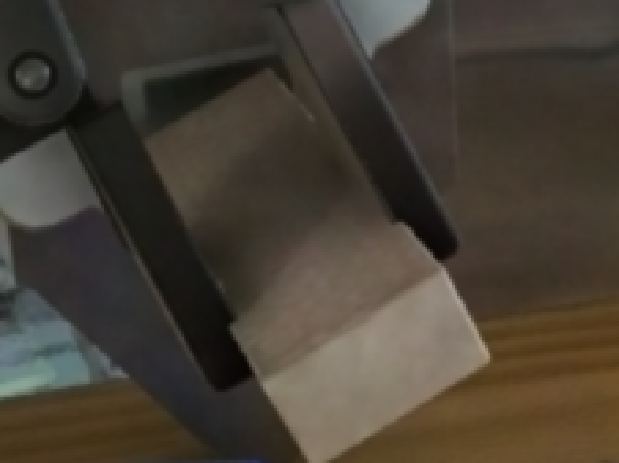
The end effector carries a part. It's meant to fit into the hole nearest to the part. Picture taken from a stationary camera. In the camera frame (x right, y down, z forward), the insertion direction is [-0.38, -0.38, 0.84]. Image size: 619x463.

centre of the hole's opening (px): x=235, y=113
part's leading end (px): x=216, y=147
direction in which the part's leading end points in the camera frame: [-0.34, -0.32, 0.88]
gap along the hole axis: 8.6 mm
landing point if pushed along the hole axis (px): x=199, y=123
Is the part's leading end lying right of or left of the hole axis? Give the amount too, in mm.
left, 5.6 mm
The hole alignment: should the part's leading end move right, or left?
right
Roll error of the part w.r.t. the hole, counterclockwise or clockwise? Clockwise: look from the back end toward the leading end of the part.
counterclockwise
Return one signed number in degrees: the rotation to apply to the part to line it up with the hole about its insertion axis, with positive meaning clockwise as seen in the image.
21
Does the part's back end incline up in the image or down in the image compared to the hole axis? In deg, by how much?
up, 4°
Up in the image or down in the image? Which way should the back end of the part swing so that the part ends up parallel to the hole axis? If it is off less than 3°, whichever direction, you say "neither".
down
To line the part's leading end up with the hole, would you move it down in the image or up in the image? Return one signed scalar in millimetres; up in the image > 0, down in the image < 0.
0.7
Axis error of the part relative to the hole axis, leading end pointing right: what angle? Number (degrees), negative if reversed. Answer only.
2
